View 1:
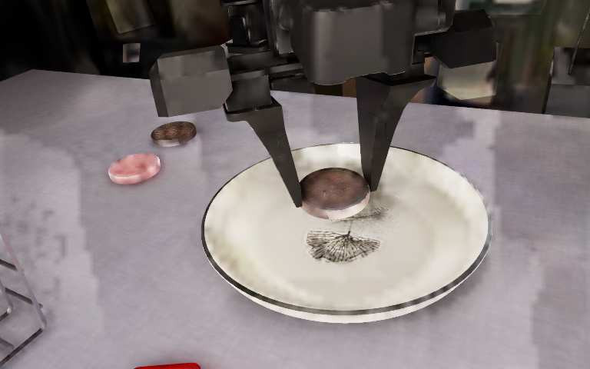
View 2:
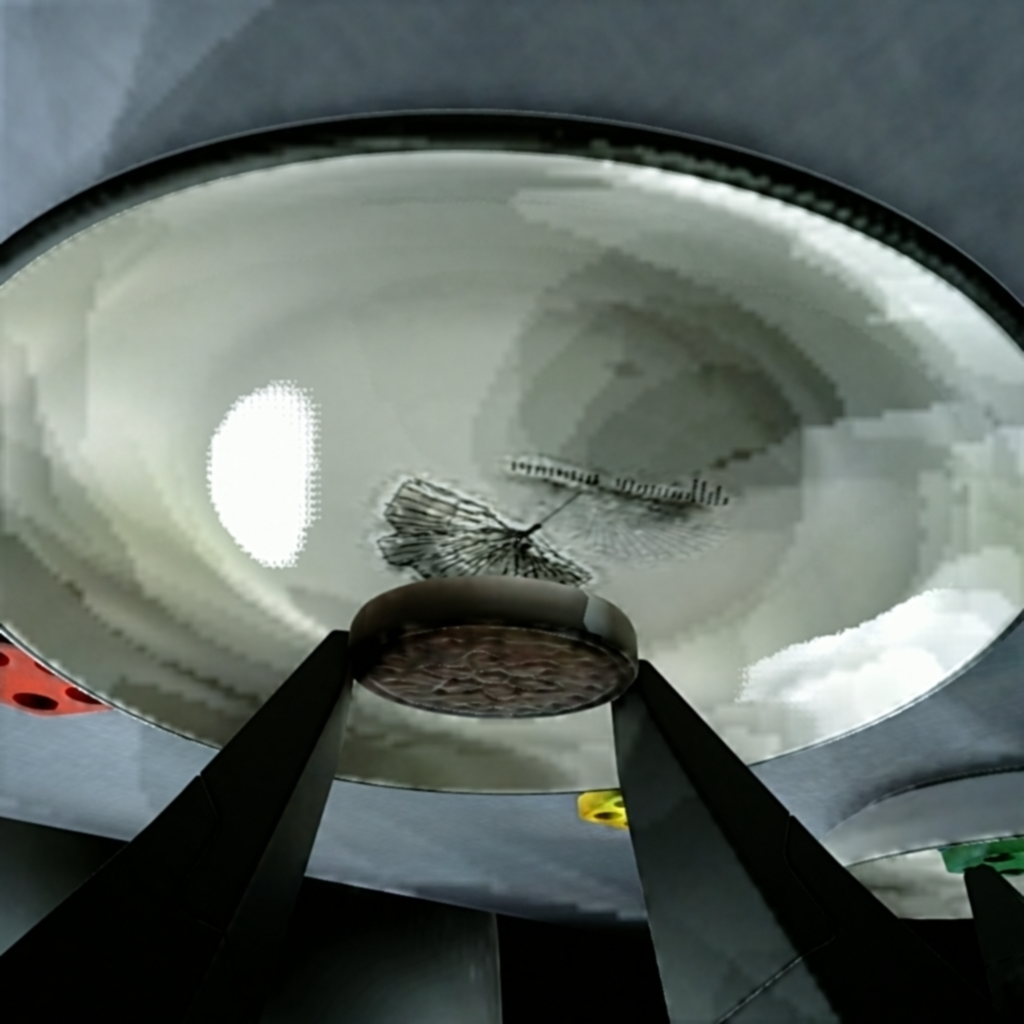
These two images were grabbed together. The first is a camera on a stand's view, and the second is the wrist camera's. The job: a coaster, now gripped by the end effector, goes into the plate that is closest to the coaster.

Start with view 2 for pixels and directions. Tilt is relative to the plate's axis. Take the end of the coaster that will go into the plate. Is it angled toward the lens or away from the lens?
Toward the lens
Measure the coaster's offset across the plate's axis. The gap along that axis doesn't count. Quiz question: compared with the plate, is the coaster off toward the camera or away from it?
Toward it
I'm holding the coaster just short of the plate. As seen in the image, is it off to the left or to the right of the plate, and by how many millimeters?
To the left, 1 mm
